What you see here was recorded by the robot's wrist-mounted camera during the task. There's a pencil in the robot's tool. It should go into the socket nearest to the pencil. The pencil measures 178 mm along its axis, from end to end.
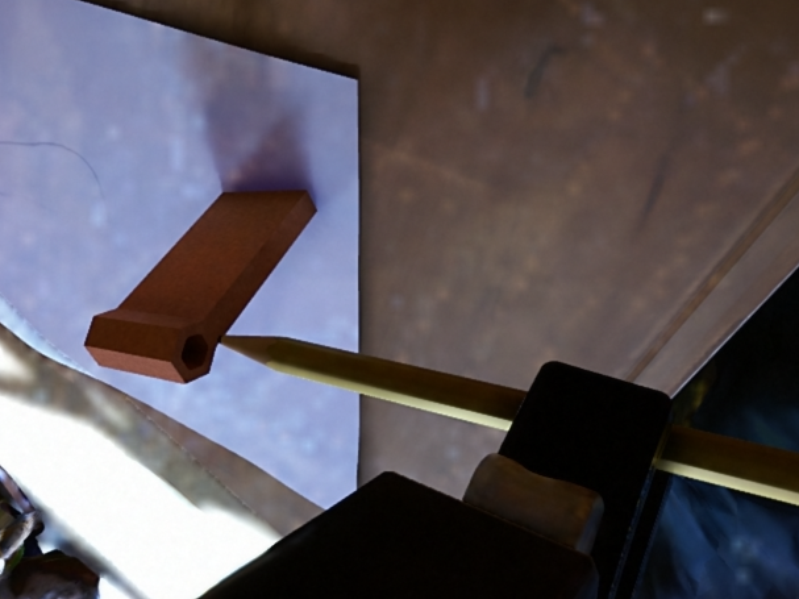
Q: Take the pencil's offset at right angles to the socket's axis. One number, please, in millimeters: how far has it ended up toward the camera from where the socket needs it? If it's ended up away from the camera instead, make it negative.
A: +1.3 mm
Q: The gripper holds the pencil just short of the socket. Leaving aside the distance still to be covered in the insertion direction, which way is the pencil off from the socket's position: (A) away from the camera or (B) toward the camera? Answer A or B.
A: B
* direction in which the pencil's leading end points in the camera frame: [-0.86, -0.06, 0.51]
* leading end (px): (218, 338)
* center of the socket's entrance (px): (194, 351)
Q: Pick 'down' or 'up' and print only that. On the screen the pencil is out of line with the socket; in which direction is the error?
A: up
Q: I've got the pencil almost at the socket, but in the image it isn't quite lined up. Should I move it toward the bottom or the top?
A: bottom
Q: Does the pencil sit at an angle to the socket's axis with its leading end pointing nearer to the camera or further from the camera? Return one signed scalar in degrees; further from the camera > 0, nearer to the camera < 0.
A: -9
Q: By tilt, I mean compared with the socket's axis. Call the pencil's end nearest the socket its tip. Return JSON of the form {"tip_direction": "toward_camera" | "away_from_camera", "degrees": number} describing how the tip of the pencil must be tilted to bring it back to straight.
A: {"tip_direction": "away_from_camera", "degrees": 9}
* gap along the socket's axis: 8.2 mm
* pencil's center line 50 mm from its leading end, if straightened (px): (403, 367)
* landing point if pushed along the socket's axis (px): (194, 335)
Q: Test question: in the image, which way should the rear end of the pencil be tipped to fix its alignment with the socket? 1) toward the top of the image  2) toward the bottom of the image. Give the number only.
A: 1
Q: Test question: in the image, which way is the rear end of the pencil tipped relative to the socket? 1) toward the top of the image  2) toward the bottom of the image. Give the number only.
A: 2
